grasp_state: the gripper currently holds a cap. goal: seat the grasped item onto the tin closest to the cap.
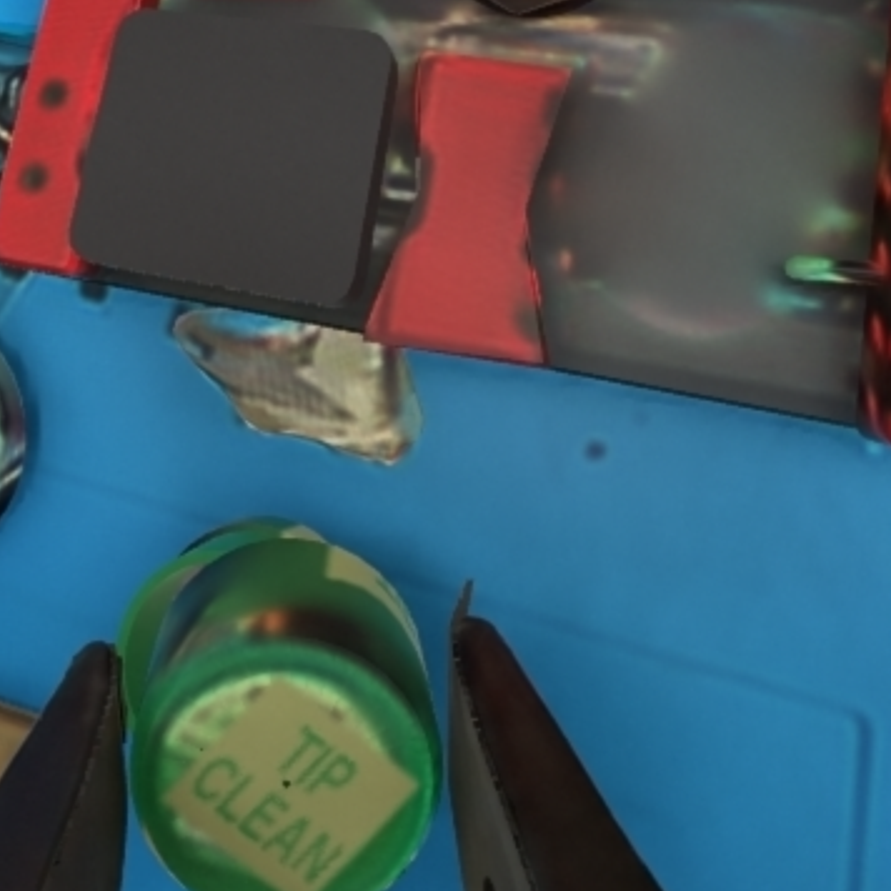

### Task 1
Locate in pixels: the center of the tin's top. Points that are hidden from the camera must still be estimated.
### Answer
(215, 668)

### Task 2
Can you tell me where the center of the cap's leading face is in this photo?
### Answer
(287, 672)

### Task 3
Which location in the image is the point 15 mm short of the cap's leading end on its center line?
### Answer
(286, 768)

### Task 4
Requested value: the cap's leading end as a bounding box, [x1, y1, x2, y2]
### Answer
[153, 539, 421, 805]

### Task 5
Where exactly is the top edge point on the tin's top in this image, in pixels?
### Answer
(217, 549)

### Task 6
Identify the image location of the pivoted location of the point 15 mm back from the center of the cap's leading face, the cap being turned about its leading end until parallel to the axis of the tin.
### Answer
(247, 721)

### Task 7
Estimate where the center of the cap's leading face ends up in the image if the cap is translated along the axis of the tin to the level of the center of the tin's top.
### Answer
(303, 653)

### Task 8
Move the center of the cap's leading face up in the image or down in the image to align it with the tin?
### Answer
Down

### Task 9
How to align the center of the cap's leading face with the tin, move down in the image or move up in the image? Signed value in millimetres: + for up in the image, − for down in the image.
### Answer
-2.4

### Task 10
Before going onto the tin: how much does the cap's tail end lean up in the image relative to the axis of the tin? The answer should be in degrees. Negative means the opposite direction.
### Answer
-15

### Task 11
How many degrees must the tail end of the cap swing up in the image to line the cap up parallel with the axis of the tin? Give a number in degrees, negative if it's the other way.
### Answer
15

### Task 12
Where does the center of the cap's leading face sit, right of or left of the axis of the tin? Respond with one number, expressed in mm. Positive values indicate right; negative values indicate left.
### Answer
10.9

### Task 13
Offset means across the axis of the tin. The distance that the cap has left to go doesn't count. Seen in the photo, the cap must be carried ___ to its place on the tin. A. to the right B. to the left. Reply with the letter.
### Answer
B
